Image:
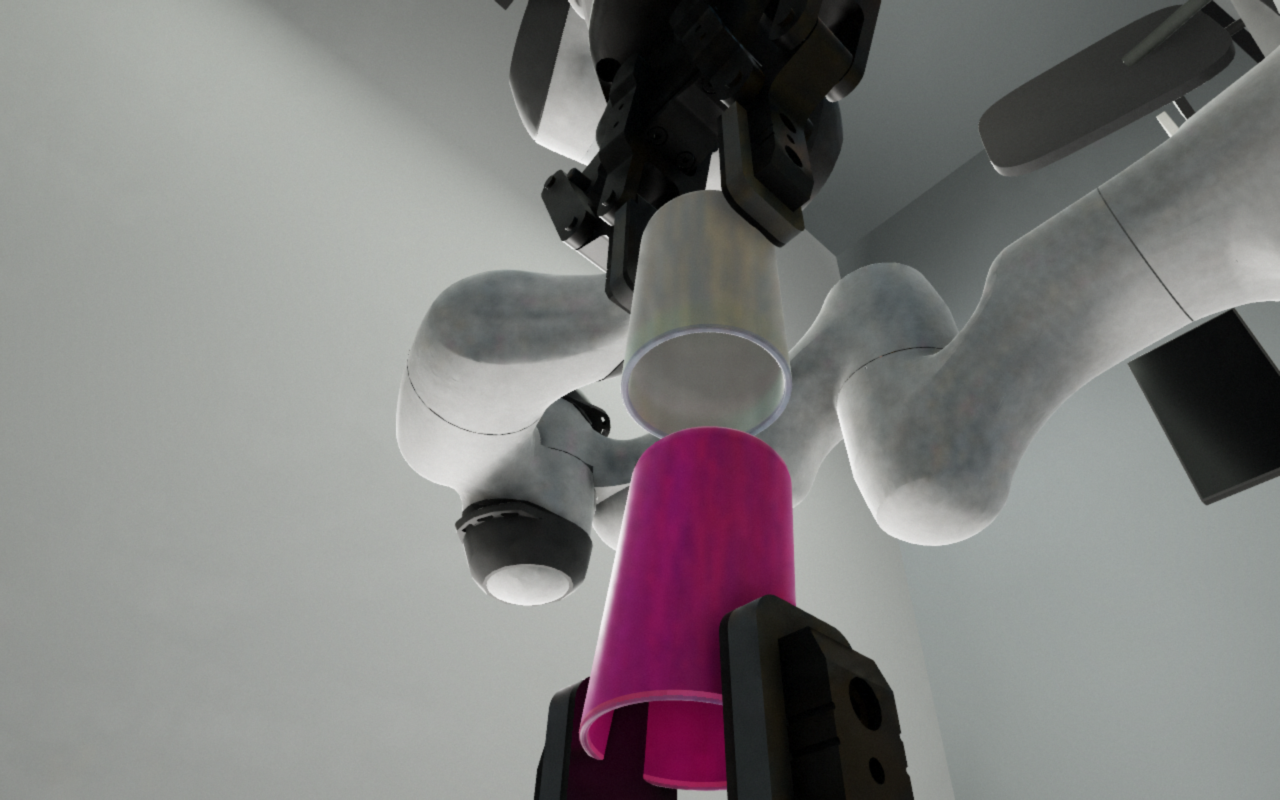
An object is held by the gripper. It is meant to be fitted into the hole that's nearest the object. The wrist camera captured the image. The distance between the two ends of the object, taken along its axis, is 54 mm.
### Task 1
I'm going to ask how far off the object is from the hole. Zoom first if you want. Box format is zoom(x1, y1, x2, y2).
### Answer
zoom(330, 60, 1070, 800)
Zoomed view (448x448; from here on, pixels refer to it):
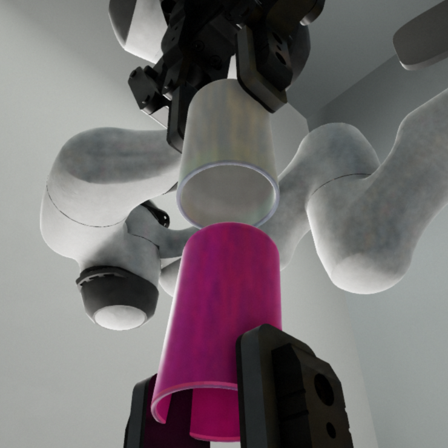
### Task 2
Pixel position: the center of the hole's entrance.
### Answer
(227, 200)
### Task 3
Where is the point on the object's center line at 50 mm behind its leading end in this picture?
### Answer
(226, 404)
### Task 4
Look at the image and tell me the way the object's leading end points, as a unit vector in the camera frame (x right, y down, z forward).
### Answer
[0.08, -0.70, 0.71]
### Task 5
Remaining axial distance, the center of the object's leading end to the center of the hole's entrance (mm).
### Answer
22 mm
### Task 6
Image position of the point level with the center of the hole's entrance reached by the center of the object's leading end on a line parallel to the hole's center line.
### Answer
(229, 197)
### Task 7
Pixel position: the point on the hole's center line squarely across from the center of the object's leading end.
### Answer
(229, 251)
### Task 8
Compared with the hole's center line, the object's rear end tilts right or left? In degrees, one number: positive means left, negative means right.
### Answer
+3.2
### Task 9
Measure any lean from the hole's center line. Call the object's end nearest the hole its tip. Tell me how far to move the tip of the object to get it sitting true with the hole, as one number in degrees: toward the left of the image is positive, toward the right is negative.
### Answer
3.2°
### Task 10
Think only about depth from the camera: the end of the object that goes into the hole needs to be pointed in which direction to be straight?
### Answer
Toward the camera
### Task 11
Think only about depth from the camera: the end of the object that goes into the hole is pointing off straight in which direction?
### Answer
Away from the camera
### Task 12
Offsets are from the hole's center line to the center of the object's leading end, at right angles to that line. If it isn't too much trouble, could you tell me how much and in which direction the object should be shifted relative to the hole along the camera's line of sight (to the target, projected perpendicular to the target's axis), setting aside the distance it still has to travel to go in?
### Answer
2 mm away from the camera
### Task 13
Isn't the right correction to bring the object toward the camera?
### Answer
No
